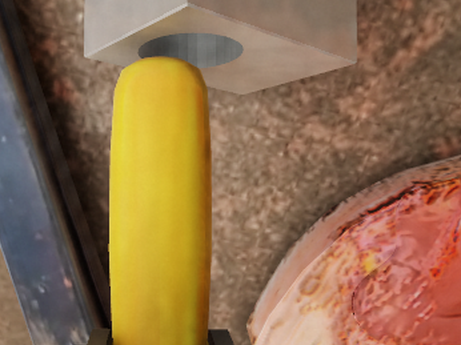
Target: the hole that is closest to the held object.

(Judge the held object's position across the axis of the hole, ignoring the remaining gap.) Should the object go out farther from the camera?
Yes

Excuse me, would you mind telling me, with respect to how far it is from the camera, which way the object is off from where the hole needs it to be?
Too near the camera

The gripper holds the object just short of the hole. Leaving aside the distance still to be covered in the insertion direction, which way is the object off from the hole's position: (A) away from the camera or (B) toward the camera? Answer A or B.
B

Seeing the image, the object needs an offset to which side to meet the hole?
The right

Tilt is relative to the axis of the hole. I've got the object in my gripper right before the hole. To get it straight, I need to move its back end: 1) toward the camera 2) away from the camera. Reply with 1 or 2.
1
